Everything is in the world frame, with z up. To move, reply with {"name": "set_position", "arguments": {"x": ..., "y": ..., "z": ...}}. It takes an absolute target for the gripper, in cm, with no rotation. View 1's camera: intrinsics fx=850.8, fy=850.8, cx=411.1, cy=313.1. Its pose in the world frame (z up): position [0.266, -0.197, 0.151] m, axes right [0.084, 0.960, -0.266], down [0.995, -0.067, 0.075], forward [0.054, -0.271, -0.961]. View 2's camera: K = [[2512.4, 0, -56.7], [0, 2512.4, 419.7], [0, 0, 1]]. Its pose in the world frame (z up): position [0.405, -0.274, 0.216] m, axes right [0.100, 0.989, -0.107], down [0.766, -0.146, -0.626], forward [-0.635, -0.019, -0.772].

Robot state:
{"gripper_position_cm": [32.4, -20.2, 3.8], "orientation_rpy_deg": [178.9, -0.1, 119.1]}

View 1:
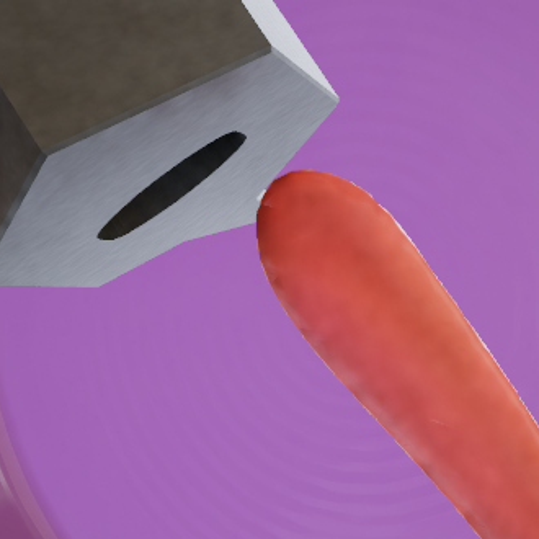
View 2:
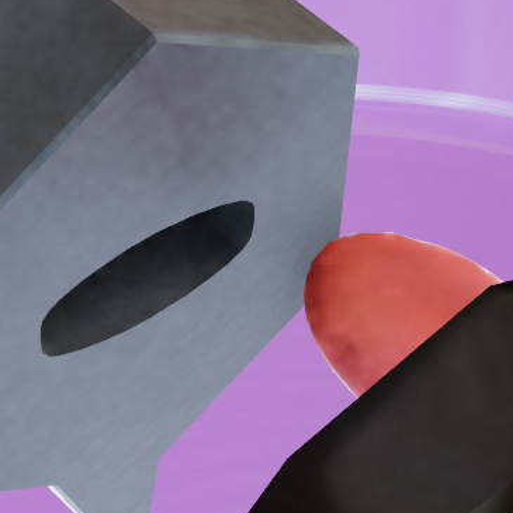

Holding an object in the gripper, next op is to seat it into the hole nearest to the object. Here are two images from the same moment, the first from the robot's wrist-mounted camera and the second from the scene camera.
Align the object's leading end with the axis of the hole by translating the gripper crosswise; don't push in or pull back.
{"name": "set_position", "arguments": {"x": 33.1, "y": -21.4, "z": 3.6}}

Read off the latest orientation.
[178.9, -0.1, 119.1]
